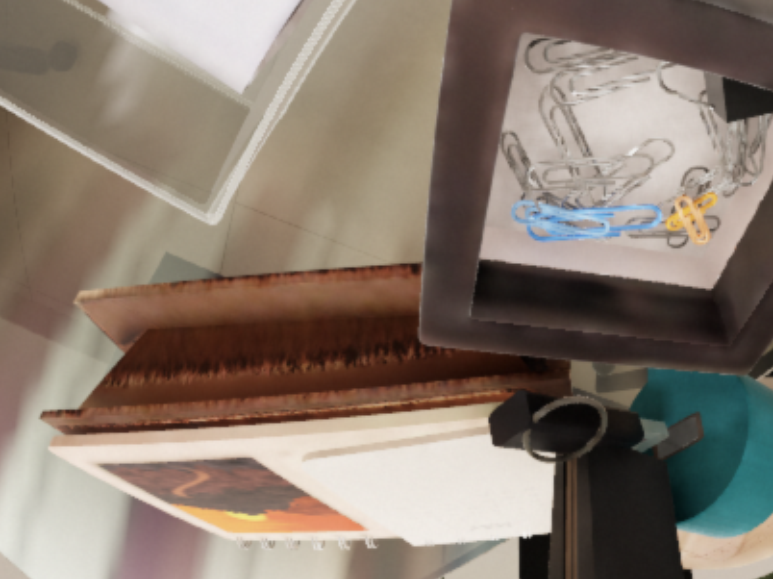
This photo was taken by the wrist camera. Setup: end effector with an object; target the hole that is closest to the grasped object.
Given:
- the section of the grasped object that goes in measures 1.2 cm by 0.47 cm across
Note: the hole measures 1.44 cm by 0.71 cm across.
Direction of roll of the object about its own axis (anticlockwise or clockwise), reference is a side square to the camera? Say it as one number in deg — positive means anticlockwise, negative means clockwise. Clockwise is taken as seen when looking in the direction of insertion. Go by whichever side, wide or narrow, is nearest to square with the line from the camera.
31

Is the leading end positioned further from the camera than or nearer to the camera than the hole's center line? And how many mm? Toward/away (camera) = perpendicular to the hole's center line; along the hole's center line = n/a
further, 2.9 mm

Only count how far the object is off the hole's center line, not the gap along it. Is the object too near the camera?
No

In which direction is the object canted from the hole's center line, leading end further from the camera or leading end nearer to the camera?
further

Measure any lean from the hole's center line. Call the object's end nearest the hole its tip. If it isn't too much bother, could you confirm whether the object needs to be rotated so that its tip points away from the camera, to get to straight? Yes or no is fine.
No

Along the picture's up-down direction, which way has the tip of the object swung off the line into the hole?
Upward

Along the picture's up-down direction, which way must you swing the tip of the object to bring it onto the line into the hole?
Downward

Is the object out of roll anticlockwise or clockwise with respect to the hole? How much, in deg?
anticlockwise, 2°
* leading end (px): (650, 438)
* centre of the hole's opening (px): (676, 437)
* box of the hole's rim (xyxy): [655, 414, 699, 459]
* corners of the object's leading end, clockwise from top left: (632, 440), (664, 421), (669, 436), (636, 455)
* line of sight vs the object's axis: 39°
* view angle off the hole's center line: 45°
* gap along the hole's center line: 6.2 mm
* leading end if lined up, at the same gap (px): (661, 431)
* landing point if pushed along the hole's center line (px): (666, 444)
